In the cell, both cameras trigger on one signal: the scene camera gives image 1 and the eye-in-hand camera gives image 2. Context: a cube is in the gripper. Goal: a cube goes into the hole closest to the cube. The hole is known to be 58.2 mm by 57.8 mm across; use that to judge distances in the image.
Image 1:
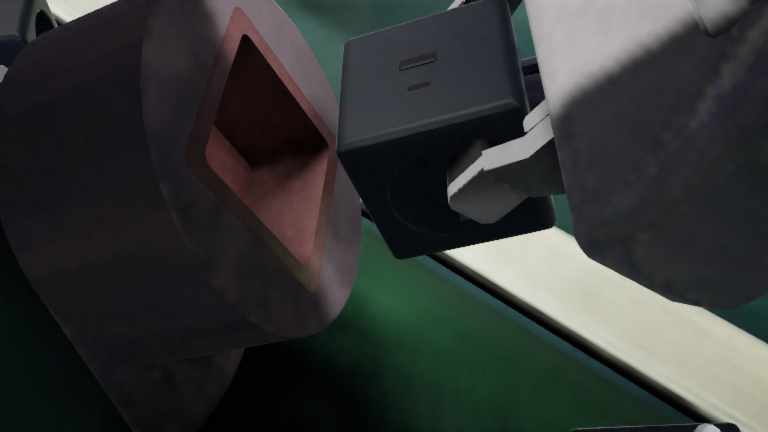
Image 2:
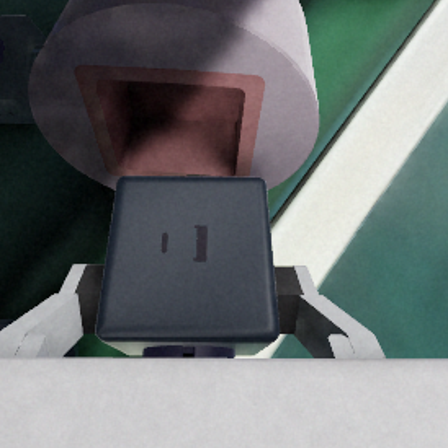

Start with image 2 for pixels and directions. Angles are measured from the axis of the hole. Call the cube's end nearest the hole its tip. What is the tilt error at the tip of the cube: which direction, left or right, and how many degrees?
Left, 5°

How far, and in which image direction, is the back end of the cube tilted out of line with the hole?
5° to the right

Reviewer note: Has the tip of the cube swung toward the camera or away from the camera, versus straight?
The tip has swung 6° toward the camera.

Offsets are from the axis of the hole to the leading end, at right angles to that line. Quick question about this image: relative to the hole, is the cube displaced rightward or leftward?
It's displaced rightward.

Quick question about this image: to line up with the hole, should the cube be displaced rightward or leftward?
It should be displaced leftward.

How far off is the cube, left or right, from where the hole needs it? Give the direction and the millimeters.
12.9 mm right

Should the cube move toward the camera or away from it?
toward

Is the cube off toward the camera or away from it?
away

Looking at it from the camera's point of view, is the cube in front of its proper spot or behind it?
behind
